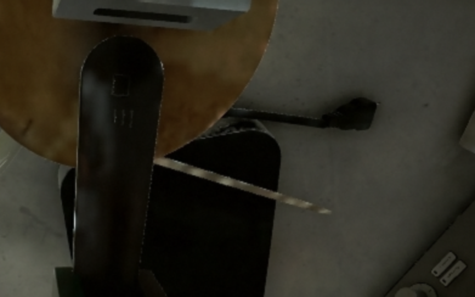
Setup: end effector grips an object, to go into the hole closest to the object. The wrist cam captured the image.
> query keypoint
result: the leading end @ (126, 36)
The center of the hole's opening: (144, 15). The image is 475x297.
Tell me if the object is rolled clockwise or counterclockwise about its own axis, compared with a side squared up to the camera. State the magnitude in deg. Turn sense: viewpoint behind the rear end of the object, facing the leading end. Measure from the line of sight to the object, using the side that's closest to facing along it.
Clockwise, 11 degrees
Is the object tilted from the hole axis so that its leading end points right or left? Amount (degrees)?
Left, 1 degree
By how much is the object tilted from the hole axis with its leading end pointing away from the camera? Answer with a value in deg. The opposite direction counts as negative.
7
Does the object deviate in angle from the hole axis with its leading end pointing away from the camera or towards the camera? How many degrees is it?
Away, 7 degrees
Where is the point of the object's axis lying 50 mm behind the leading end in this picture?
(110, 211)
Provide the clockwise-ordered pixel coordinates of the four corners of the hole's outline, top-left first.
(96, 7), (200, 17), (190, 23), (91, 14)
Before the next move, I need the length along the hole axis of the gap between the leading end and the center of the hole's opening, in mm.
6.2 mm
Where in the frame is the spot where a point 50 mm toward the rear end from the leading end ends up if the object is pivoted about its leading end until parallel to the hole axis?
(107, 210)
